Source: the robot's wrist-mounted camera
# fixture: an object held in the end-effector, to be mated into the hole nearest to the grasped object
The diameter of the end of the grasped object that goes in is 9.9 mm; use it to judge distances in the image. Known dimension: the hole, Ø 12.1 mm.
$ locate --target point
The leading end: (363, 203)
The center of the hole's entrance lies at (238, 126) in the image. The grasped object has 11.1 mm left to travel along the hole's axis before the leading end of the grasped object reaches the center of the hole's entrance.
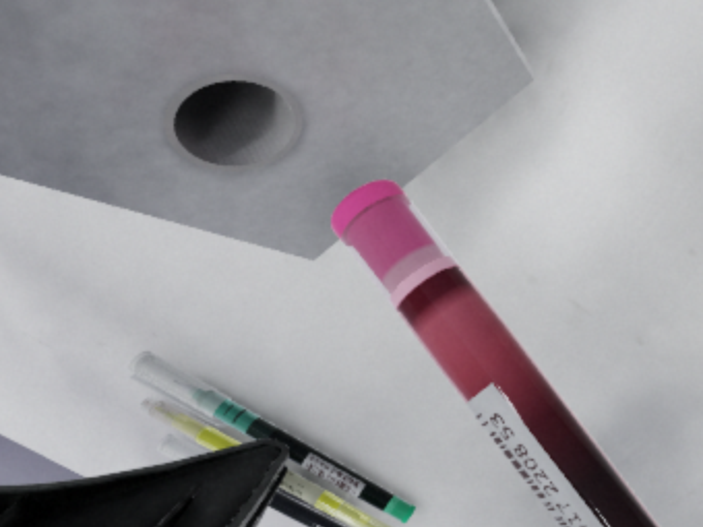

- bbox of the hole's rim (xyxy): [174, 80, 294, 165]
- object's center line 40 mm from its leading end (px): (559, 459)
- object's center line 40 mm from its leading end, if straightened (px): (527, 486)
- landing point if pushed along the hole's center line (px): (320, 129)
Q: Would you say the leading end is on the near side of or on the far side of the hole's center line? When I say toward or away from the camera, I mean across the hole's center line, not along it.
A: far side
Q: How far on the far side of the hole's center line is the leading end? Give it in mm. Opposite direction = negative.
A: 4
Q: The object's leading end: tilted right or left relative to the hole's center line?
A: left
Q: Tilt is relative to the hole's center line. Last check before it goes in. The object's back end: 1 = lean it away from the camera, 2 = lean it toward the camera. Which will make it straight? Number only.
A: 2
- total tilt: 11.9°
